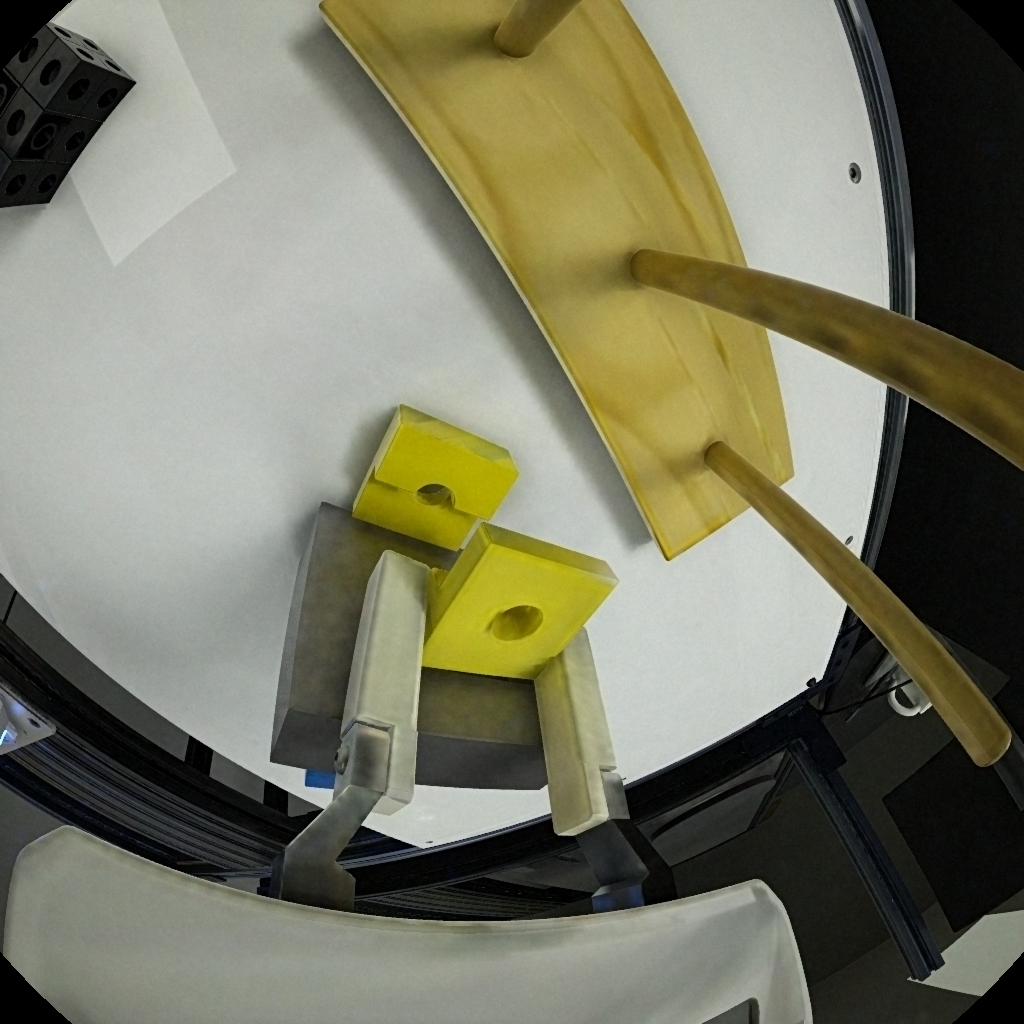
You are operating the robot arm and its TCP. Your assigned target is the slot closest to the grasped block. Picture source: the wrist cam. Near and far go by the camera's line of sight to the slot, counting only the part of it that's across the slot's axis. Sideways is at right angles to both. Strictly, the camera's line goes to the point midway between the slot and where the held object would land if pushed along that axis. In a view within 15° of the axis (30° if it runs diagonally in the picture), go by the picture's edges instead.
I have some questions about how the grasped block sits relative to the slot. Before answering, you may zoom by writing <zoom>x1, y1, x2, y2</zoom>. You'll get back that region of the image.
<zoom>290, 480, 570, 760</zoom>
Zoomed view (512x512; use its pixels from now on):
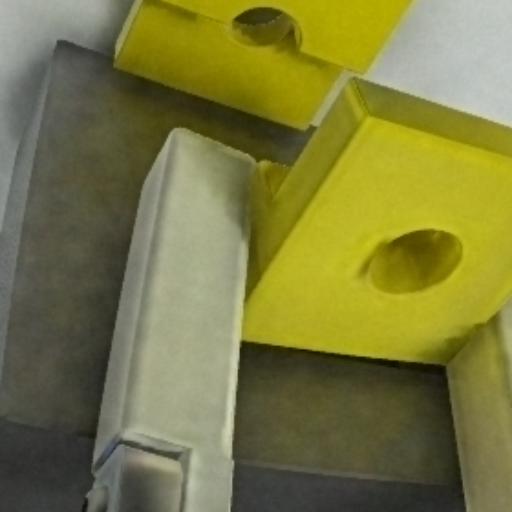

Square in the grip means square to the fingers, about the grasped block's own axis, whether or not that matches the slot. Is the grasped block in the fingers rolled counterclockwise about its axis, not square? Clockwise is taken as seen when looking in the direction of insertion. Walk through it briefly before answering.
Across its leading end, its midline runs from (212,293) to (433,328)
Square in the fingers, that would run from (210,274) to (438,345)
So it's rolled about 11° counterclockwise
=> yes

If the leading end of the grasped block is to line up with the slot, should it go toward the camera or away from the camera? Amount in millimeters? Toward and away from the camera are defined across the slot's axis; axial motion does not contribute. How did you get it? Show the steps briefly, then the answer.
Leading end at (330,313), slot at (327,315)
Gap along the axis ≈ 4.4 mm
Pushed straight in, it lands at (320,327)
Its miss has a component of 14.0 px toward the camera
Scale that way ≈ 3.27 px/mm
Offset = 14.0 / 3.27 = 4.3 mm
=> away, 4.3 mm

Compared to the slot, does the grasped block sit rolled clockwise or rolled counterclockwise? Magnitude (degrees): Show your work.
Across its leading end, its midline runs from (212,293) to (433,328)
Matched to the slot, that would run from (211,285) to (436,335)
So it's rolled about 5° counterclockwise
=> counterclockwise, 5°

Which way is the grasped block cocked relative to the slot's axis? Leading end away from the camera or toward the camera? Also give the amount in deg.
toward, 2°

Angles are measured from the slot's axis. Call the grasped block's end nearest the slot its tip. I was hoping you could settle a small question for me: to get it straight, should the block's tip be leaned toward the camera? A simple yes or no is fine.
No

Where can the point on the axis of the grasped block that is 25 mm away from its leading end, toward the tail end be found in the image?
(396,225)

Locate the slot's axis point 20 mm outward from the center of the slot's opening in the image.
(376,250)

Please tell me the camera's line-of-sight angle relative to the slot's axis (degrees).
50°

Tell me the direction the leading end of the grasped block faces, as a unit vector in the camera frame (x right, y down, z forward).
[-0.51, 0.78, 0.37]

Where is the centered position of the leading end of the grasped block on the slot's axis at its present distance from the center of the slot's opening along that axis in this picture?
(338,301)

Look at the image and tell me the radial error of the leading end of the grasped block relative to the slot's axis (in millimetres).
4.3 mm
